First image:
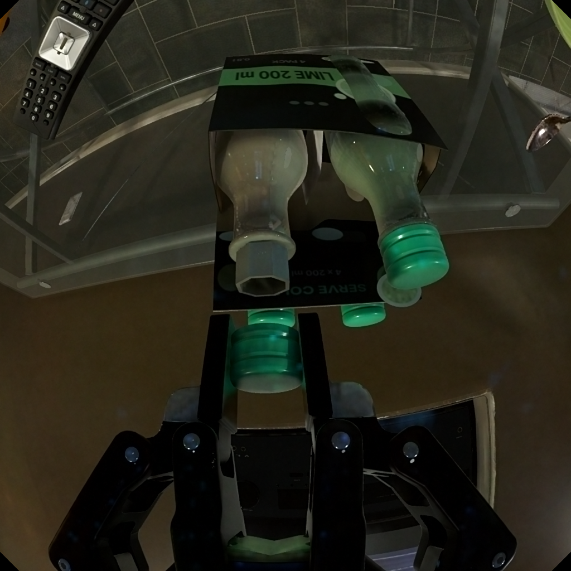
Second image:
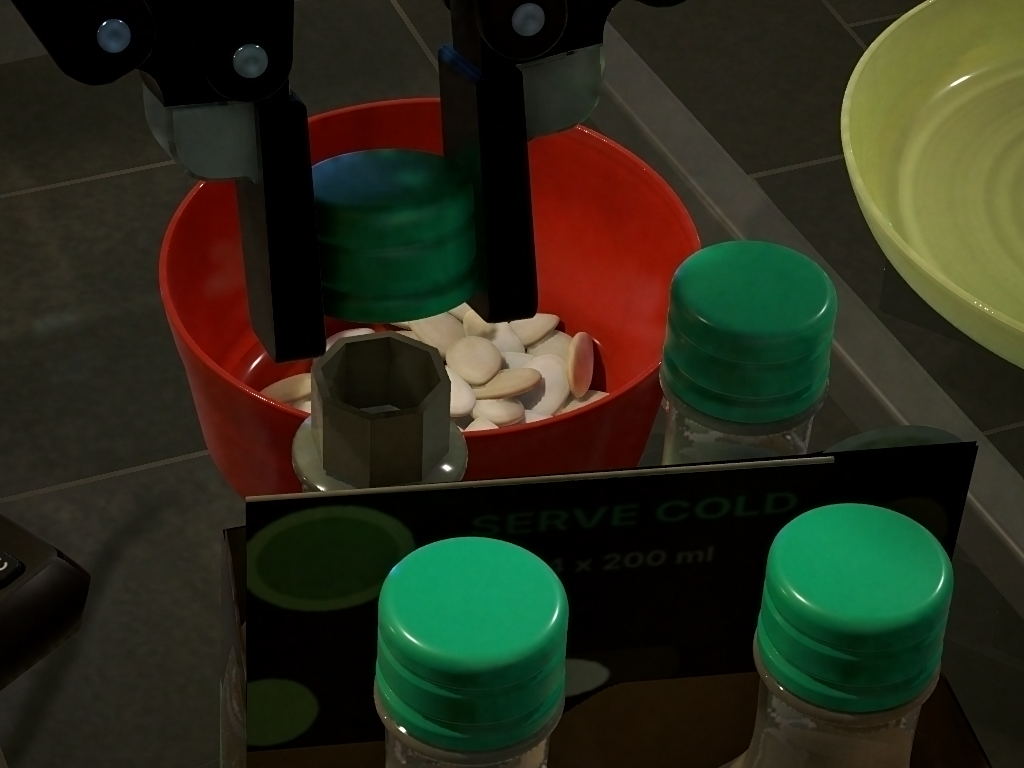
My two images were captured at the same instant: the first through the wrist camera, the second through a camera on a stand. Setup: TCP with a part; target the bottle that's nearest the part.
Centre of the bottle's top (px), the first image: (263, 287)
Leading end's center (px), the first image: (266, 339)
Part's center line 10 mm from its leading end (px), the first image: (266, 365)
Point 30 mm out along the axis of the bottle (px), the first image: (266, 369)
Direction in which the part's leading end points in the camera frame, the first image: [-0.04, -0.79, 0.62]
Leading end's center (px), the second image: (389, 288)
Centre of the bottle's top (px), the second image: (380, 374)
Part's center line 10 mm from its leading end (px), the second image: (384, 223)
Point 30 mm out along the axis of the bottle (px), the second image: (383, 210)
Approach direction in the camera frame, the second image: [-0.04, 0.76, 0.64]
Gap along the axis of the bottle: 19.0 mm
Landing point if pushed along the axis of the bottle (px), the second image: (387, 390)
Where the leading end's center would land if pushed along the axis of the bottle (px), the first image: (264, 290)

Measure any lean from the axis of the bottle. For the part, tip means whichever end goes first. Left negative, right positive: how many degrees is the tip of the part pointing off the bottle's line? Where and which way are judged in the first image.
2°

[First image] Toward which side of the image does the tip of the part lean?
Right

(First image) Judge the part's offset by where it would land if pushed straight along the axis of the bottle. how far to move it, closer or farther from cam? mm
closer, 3.8 mm

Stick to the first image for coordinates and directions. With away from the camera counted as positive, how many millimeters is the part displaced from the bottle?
3.8 mm

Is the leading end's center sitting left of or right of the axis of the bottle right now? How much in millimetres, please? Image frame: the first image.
0.3 mm right

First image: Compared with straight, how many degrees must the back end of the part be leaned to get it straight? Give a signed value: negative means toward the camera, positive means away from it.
+15°

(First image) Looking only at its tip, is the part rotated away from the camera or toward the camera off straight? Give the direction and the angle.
Away from the camera, 15°

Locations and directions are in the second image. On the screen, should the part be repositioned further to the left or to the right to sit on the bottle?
It should be repositioned further to the left.
